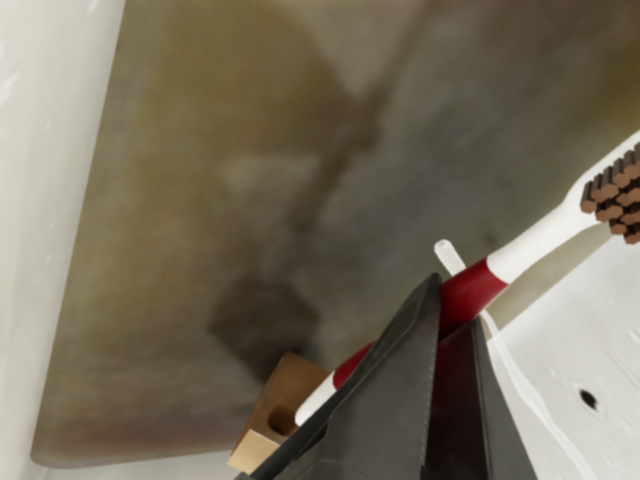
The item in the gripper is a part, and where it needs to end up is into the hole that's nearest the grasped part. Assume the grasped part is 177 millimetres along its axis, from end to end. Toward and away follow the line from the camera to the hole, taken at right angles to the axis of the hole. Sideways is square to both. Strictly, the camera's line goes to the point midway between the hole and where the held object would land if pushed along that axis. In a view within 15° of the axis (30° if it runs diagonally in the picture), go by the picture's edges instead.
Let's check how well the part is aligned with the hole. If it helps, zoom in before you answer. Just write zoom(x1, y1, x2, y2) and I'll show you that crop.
zoom(250, 380, 350, 480)
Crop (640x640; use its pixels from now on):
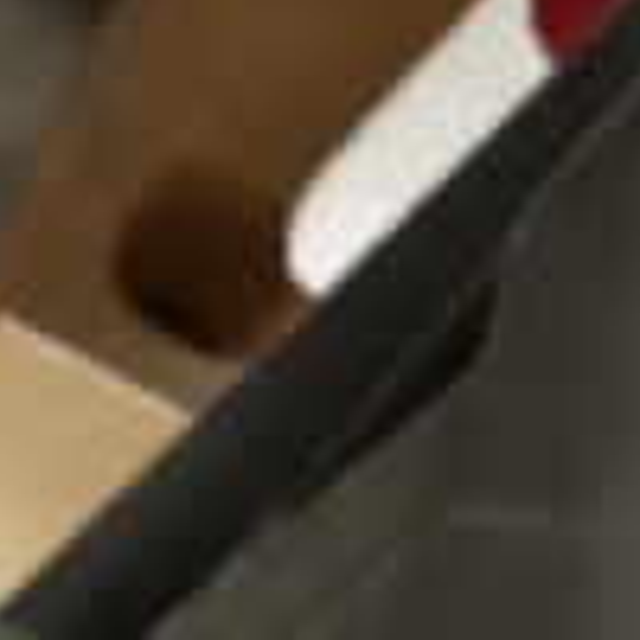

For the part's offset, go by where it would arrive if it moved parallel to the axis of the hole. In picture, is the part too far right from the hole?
Yes

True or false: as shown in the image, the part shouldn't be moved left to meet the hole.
False

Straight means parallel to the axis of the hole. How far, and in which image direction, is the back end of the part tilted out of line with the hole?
8.6° to the right

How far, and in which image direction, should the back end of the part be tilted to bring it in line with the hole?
8.6° to the left

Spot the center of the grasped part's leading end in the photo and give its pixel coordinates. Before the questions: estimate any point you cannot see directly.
(311,269)

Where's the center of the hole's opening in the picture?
(213,260)

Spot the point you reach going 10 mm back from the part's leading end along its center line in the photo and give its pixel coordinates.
(388,211)

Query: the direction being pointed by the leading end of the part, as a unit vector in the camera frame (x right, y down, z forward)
[-0.51, 0.58, 0.63]

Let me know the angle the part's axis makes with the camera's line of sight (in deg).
36.4 degrees

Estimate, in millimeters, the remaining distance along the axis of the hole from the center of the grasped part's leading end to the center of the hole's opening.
6 mm

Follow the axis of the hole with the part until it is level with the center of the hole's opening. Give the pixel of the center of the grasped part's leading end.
(280,307)
